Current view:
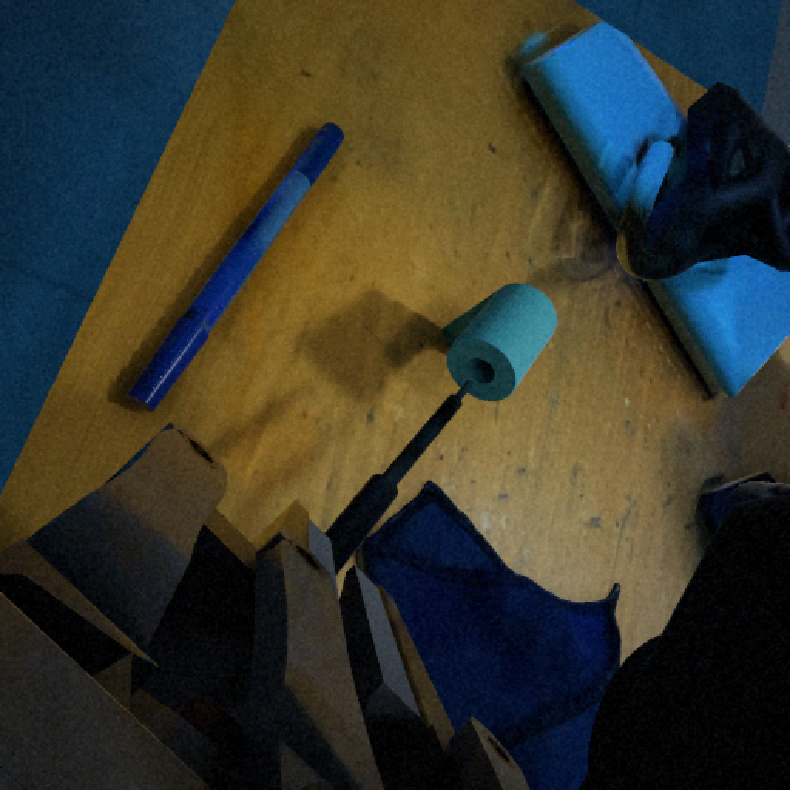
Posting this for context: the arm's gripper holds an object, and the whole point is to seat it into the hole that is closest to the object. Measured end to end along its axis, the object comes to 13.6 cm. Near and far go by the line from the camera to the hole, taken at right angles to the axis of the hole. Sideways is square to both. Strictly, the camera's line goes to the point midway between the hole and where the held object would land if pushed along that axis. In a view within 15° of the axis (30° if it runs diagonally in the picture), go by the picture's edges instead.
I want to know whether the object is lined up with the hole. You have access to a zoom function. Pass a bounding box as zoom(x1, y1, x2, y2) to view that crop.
zoom(370, 300, 530, 460)
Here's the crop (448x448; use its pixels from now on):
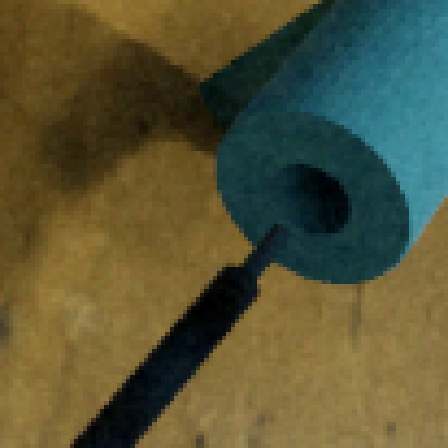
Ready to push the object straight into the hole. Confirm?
Yes. It's lined up and straight, so push it straight in.
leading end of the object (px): (281, 233)
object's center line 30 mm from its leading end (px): (136, 411)
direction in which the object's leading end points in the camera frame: [0.53, -0.58, 0.62]
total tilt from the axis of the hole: 1°
